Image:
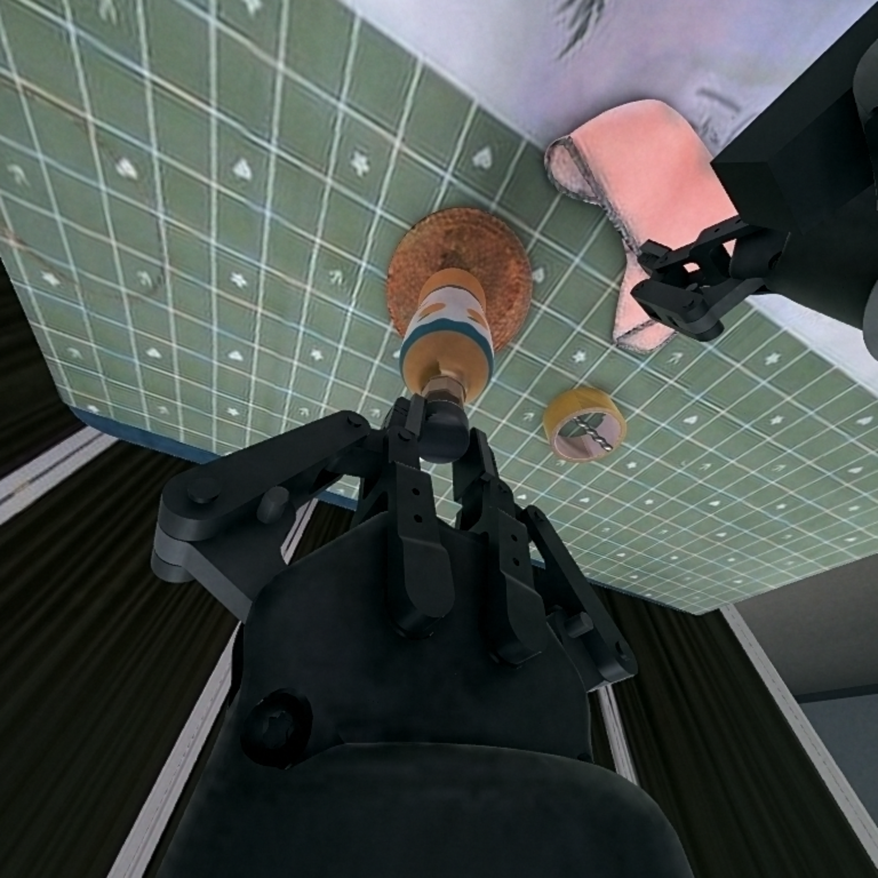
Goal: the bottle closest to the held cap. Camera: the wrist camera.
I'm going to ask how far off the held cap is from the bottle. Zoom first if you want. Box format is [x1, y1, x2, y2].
[370, 360, 490, 480]
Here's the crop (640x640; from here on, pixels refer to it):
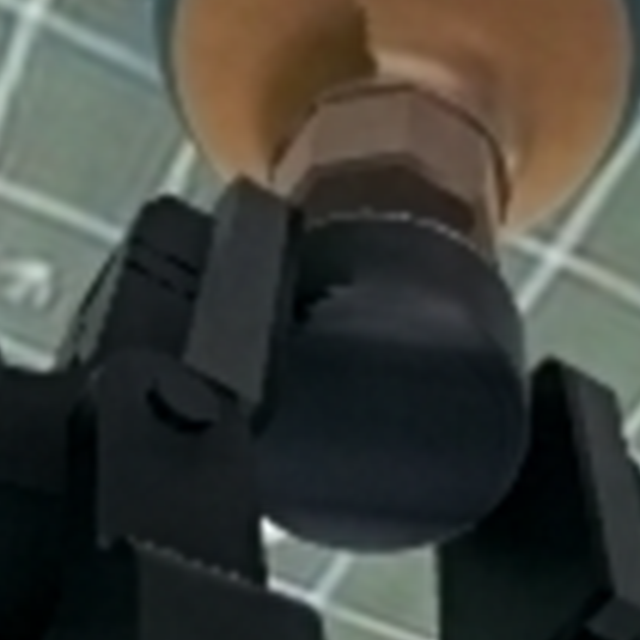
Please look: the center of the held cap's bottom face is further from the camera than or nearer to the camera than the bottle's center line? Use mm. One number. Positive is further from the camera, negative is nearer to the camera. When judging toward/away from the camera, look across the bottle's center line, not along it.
+4.8
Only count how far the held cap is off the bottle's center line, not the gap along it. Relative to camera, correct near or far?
Near
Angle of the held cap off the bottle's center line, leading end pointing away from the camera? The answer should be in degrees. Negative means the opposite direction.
+4
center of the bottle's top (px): (382, 255)
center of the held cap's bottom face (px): (376, 335)
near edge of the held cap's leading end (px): (388, 206)
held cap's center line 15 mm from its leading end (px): (367, 424)
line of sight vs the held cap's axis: 33 deg
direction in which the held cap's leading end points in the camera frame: [0.06, -0.59, 0.80]
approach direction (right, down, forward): [0.06, -0.64, 0.76]
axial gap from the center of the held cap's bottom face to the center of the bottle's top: 7.3 mm
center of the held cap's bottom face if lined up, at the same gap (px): (378, 297)
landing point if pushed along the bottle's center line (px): (380, 293)
